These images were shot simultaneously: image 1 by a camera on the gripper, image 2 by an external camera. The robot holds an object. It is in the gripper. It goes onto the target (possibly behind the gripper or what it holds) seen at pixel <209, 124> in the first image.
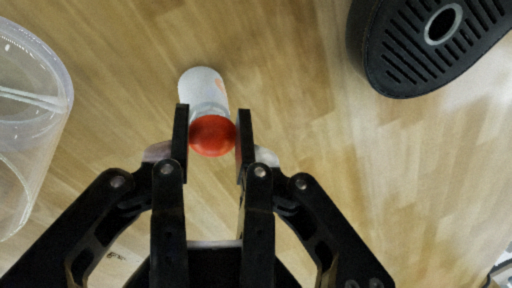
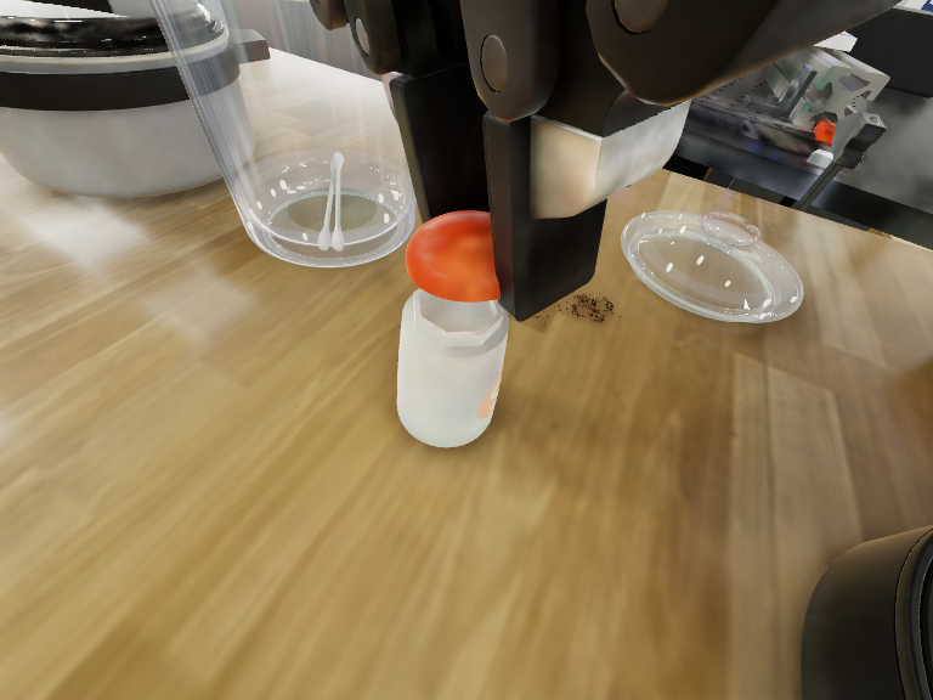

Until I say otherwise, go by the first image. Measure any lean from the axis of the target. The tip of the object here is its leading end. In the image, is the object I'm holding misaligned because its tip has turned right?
Yes

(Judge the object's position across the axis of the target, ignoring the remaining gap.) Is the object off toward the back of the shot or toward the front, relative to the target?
Toward the front

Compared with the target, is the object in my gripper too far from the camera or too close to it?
It's too close to the camera.

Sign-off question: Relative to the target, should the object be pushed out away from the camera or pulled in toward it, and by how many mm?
Out away from the camera, 1.6 mm

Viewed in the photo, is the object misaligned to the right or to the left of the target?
Right
